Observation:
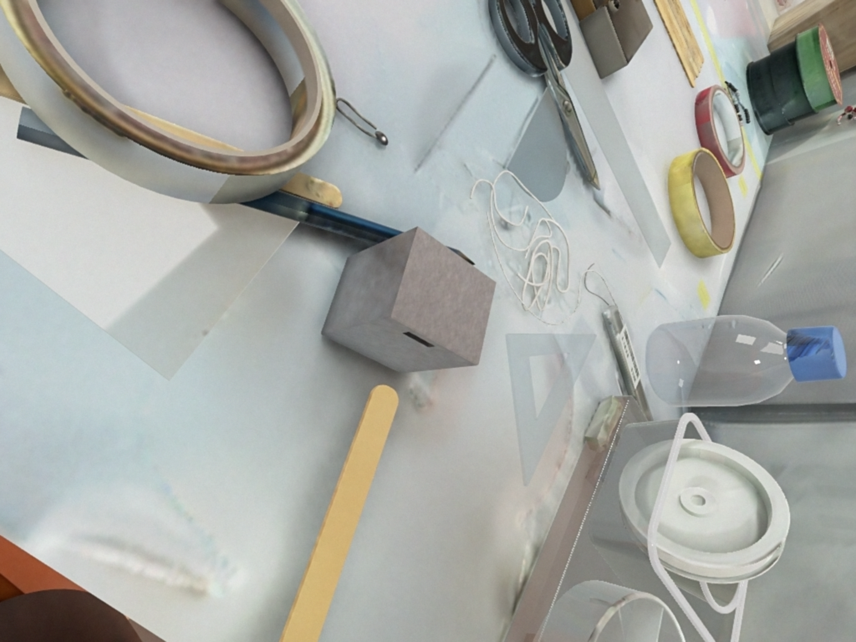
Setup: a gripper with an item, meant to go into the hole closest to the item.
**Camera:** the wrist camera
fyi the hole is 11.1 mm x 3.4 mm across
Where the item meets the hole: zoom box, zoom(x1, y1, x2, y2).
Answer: zoom(280, 320, 490, 530)
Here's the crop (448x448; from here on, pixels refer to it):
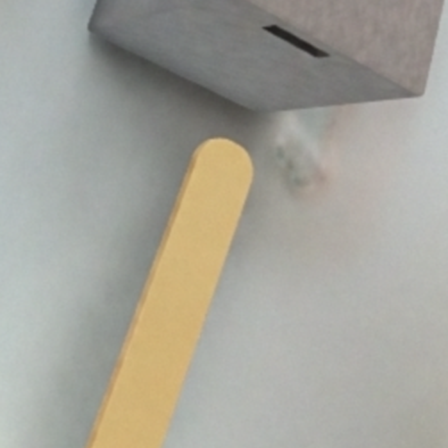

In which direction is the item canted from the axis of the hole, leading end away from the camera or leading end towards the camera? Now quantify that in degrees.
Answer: 1.5 degrees away

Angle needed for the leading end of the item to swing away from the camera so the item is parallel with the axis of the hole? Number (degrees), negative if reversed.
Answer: -1.5

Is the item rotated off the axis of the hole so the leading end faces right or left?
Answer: right

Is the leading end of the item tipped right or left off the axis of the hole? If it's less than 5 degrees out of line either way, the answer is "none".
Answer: none

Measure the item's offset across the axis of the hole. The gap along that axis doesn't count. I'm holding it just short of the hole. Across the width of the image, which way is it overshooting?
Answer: To the left.

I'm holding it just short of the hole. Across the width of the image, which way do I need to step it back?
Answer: To the right.

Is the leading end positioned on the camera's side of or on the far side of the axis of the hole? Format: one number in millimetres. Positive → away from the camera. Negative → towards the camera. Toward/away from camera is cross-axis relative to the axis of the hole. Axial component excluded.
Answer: 7

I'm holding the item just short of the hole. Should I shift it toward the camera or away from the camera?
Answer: I should shift it toward the camera.
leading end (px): (231, 142)
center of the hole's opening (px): (296, 41)
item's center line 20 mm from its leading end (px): (183, 278)
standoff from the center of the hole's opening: 15 mm
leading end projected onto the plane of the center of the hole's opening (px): (258, 47)
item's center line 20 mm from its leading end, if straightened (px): (192, 281)
